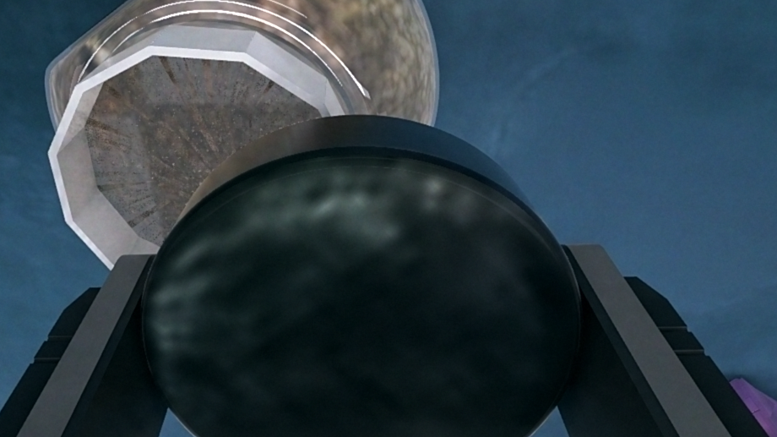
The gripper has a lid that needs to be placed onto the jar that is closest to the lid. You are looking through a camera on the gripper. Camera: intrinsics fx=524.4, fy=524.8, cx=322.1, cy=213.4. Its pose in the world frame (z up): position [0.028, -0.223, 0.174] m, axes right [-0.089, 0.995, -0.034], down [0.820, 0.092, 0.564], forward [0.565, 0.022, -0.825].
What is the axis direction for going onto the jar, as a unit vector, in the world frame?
[0.00, 0.00, -1.00]
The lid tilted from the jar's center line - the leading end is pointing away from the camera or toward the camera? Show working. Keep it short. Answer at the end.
Leading end at [355, 296]
10 mm back along its center line: [356, 335]
If it were straight, that would be at [356, 341]
The difference has a component of 5.7 px toward the camera
At about 4.66 px/mm, that's 5.7 / 4.66 = 1.2 mm
Its rear end leans asin(1.2 / 10) = 7° that way, so its leading end points away from the camera
So: Away
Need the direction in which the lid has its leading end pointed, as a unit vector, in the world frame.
[0.12, 0.02, -0.99]
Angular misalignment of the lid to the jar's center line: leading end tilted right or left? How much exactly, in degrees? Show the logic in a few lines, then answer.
Leading end at [355, 296]
10 mm back along its center line: [356, 335]
If it were straight, that would be at [356, 341]
The difference has a component of 2.0 px left
At about 6.51 px/mm, that's 2.0 / 6.51 = 0.3 mm
Its rear end leans asin(0.3 / 10) = 2° that way, so its leading end points right
So: Right, 2 deg
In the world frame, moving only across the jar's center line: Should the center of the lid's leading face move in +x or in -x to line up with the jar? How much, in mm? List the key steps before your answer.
Move right ≈ -28.2 mm, along [0.09, 1.00, 0.00]
Move away from the camera ≈ -4.6 mm, along [1.00, -0.09, 0.00]
x: -28.2 × 0.09 + -4.6 × 1.0 = -7.1 mm
So: -x, 7.1 mm
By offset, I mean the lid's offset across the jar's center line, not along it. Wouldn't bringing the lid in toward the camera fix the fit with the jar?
Yes
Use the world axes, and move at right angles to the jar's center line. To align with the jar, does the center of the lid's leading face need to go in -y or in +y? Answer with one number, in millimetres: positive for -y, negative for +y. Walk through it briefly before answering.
Move right ≈ -28.2 mm, along [0.09, 1.00, 0.00]
Move away from the camera ≈ -4.6 mm, along [1.00, -0.09, 0.00]
y: -28.2 × 1.0 + -4.6 × -0.09 = -27.8 mm
So: +27.8
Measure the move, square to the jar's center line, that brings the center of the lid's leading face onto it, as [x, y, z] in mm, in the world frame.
[-7.1, -27.7, 0.0]
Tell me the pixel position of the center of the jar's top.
[207, 199]
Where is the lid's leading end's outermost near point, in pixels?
[402, 117]
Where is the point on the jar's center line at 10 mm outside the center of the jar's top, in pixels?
[194, 231]
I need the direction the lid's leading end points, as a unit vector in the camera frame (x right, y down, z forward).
[0.04, -0.46, 0.89]
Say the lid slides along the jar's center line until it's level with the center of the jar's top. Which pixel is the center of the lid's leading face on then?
[354, 243]
